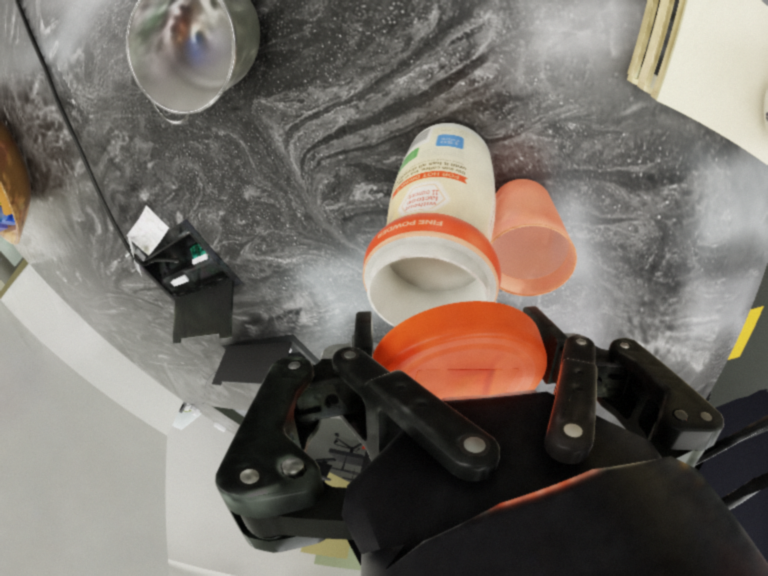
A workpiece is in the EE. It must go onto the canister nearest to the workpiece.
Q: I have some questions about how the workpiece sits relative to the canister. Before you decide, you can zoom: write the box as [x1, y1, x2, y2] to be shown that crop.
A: [290, 60, 670, 440]
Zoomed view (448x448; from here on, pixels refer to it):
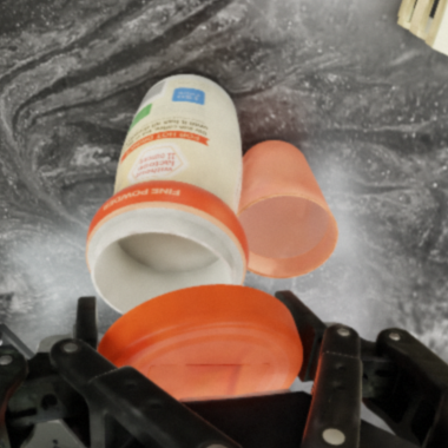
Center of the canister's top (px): (161, 284)
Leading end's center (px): (197, 356)
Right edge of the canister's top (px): (234, 294)
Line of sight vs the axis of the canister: 49°
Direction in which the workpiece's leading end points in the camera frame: [-0.03, -0.67, 0.74]
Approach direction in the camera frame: [0.22, -0.72, 0.66]
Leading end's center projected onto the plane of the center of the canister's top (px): (205, 279)
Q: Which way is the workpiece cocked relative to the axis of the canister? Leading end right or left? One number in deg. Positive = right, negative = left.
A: -14
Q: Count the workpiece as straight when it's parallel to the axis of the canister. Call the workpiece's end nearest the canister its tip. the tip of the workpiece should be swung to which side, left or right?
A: right
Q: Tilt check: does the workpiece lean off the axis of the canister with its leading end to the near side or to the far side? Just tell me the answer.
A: Far side
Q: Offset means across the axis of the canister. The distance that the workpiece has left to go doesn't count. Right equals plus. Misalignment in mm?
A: 18 mm
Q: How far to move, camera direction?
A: 7 mm away from the camera.
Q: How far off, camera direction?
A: 7 mm too close to the camera.
